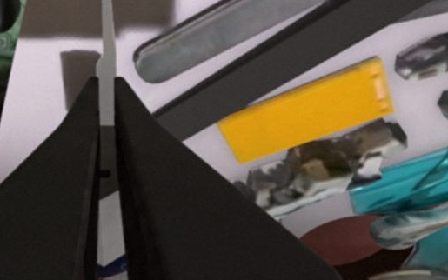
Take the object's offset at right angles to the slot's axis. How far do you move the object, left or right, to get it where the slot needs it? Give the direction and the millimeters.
3 mm left
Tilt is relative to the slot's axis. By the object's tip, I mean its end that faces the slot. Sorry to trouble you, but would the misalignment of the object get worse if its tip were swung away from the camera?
No
